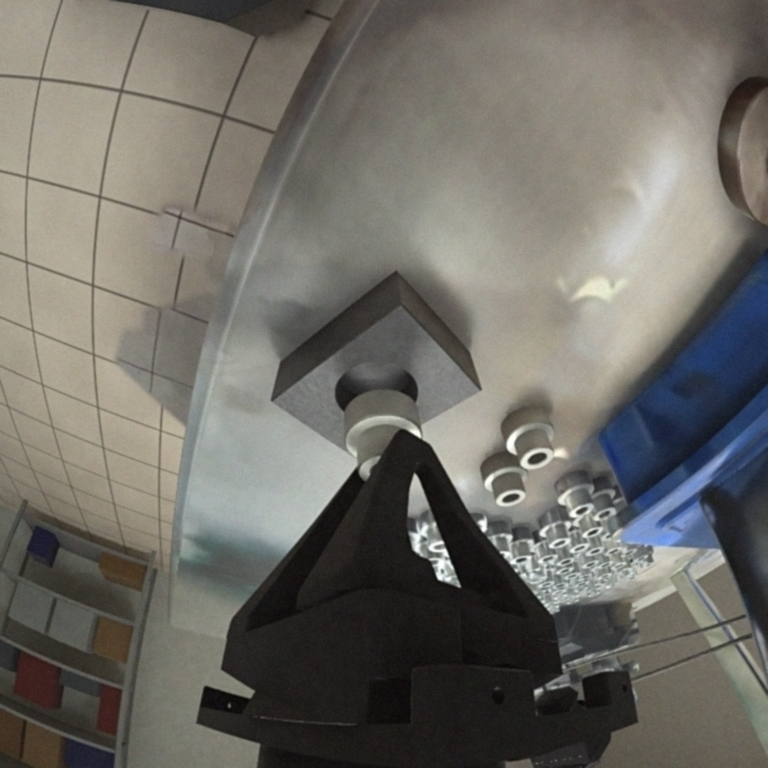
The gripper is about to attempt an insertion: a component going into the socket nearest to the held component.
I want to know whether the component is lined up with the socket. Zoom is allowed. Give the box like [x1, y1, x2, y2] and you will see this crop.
[310, 320, 460, 470]
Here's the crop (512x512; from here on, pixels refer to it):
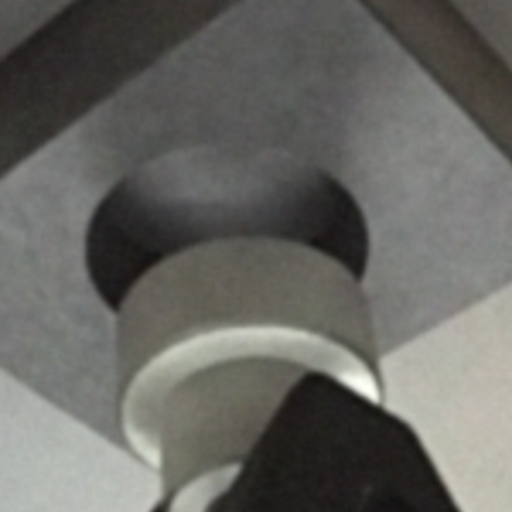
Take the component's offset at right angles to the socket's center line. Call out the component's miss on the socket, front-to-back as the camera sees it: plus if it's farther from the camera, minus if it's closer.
+2.3 mm
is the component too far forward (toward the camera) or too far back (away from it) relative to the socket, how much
too far back, 2.3 mm
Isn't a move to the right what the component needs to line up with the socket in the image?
No
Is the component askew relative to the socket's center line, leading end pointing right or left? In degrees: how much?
Left, 2°
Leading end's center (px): (243, 330)
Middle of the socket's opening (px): (227, 254)
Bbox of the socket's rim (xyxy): [84, 143, 369, 351]
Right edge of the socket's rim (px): (369, 249)
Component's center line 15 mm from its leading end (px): (252, 432)
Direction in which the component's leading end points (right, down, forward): [-0.07, -0.67, 0.74]
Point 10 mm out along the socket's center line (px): (229, 315)
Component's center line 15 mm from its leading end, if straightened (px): (248, 432)
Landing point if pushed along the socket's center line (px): (241, 267)
